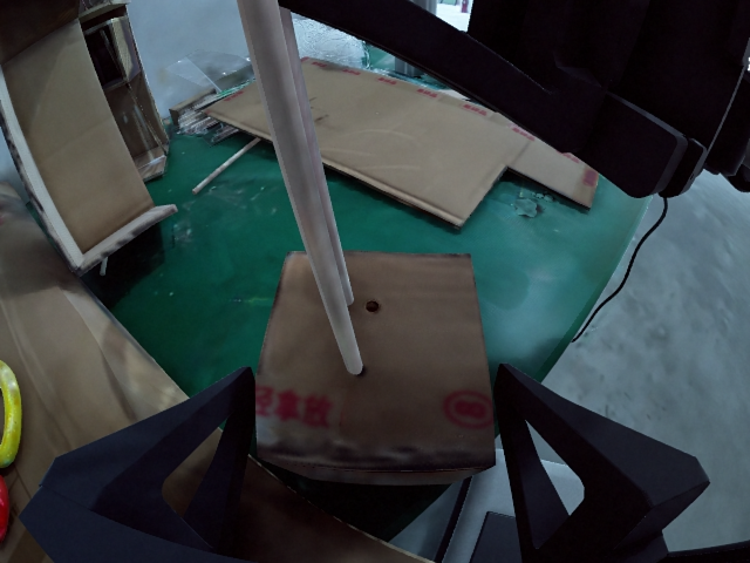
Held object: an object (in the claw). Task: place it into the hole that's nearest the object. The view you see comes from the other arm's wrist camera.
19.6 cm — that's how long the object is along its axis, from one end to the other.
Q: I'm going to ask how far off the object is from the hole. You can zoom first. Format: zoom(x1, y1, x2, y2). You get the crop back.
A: zoom(290, 220, 410, 340)
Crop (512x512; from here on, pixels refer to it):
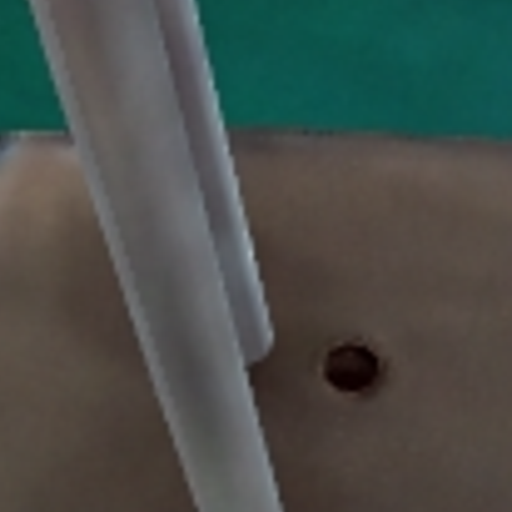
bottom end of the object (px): (243, 346)
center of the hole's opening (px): (350, 367)
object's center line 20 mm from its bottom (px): (199, 180)
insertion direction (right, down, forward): [0.02, 0.63, 0.77]
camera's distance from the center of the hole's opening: 11.5 cm
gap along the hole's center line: 0.6 mm
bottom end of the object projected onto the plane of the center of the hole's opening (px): (244, 351)
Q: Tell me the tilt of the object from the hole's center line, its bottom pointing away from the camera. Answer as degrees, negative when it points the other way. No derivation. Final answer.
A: 1.7
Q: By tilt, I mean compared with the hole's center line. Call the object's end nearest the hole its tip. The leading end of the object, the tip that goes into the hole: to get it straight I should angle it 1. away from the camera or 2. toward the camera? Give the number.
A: 2
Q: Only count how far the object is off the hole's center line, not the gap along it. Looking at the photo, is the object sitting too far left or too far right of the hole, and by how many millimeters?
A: Too far left, 8.2 mm
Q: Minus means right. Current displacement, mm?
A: 8.2 mm
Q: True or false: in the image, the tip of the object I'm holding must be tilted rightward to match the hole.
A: False
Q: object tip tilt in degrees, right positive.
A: 4.0
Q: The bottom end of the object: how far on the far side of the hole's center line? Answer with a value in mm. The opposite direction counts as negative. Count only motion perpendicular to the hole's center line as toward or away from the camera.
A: 2.5
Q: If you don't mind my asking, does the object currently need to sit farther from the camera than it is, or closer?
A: closer
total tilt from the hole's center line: 4.3 degrees
